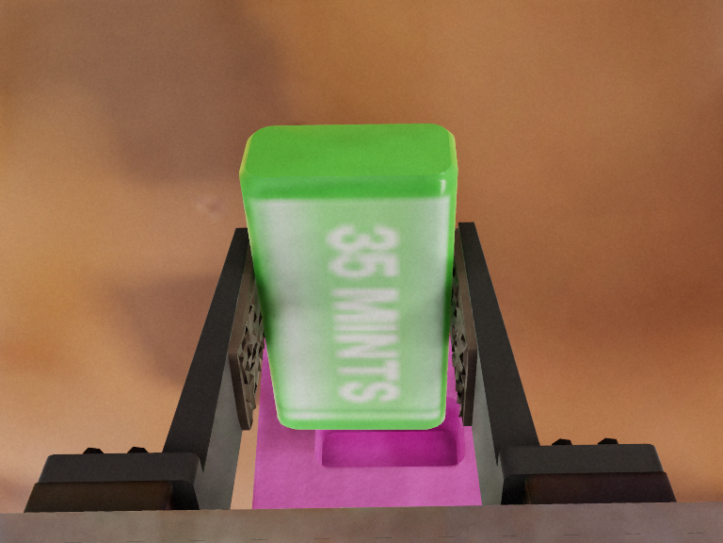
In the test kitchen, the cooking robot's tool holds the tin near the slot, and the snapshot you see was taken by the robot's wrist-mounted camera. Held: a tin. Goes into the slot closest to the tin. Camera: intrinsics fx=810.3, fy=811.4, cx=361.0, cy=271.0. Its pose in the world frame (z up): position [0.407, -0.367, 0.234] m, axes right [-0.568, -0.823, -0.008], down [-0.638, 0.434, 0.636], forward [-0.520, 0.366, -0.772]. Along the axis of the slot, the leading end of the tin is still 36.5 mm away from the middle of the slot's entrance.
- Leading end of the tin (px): (361, 400)
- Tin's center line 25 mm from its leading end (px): (358, 339)
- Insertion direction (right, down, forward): [0.03, 0.55, 0.84]
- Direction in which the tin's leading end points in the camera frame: [0.03, 0.76, 0.65]
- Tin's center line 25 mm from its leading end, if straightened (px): (359, 361)
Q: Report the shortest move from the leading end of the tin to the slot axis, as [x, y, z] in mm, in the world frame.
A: [-3.1, -7.6, -4.9]
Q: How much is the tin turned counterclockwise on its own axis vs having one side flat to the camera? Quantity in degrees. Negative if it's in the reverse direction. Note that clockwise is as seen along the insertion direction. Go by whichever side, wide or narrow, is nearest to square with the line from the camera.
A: -4
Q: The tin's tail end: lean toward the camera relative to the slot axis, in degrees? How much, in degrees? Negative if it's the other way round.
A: -16
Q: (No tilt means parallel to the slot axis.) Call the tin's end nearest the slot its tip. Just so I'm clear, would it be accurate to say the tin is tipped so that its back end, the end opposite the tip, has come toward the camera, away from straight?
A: No
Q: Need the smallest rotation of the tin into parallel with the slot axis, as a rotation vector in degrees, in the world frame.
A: [-9, -14, 0]
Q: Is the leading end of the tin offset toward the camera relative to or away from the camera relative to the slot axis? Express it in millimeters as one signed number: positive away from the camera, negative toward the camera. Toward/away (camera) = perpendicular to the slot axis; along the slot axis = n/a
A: -5.0
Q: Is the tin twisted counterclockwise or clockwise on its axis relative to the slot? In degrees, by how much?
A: 1 deg clockwise
